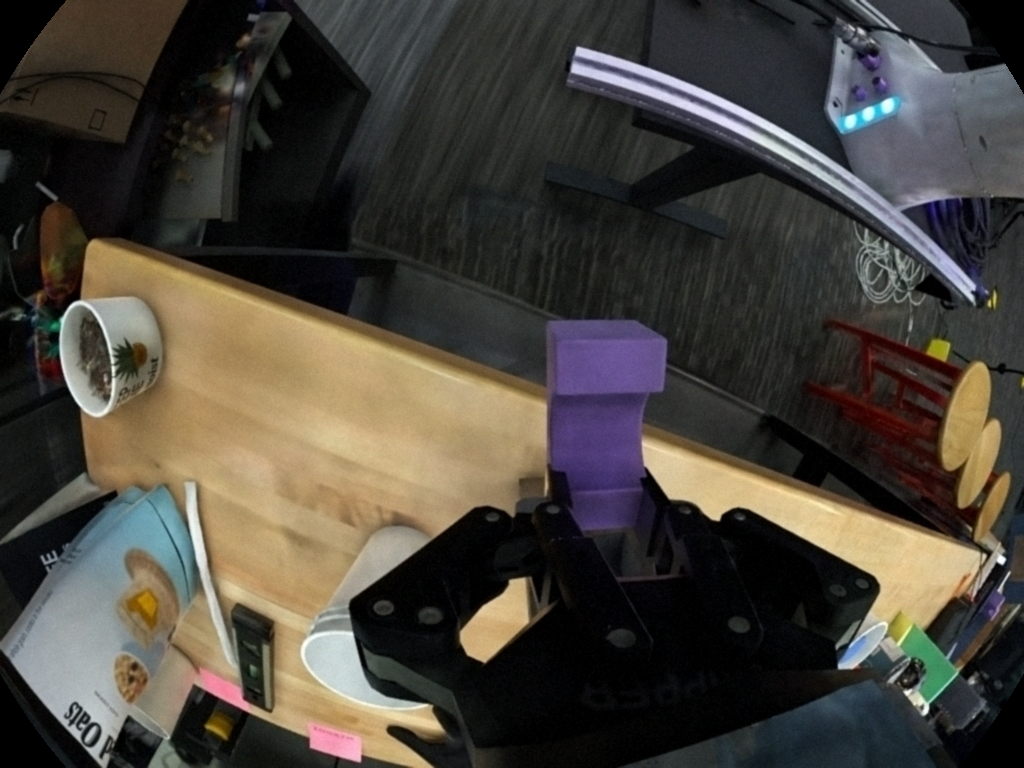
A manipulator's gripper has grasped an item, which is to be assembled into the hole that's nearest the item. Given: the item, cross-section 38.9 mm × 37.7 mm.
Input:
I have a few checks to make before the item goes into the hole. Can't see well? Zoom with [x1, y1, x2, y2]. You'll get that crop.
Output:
[310, 190, 730, 610]
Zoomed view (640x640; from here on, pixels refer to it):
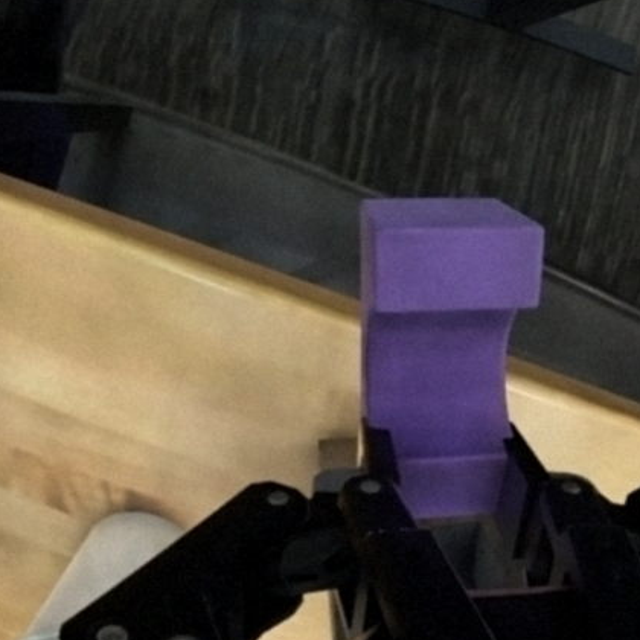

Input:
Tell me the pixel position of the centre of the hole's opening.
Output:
(434, 566)

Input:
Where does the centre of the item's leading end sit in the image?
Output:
(430, 476)

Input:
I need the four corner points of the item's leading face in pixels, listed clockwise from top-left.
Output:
(359, 443), (478, 437), (512, 513), (370, 523)

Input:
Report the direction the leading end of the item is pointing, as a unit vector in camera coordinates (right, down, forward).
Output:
[0.03, 0.95, 0.31]

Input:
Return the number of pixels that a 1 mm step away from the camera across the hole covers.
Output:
2.1

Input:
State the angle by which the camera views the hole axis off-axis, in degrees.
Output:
49°

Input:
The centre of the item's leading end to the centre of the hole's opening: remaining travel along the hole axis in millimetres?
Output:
30.1 mm

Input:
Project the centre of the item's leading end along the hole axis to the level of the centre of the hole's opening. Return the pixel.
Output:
(425, 557)

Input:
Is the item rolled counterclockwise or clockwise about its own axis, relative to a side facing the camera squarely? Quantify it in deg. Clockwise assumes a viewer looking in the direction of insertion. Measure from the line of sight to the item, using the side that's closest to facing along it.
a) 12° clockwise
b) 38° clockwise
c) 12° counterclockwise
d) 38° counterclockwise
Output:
c

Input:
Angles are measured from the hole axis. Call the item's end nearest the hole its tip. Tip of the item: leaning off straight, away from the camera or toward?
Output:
Away

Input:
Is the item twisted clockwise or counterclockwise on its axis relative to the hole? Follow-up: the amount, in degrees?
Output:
Clockwise, 2°

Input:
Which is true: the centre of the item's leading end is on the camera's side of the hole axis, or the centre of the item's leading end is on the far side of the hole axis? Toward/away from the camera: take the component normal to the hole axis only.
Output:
Far side

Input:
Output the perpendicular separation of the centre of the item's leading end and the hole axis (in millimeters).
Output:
5.3 mm

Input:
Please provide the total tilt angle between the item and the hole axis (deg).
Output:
2°
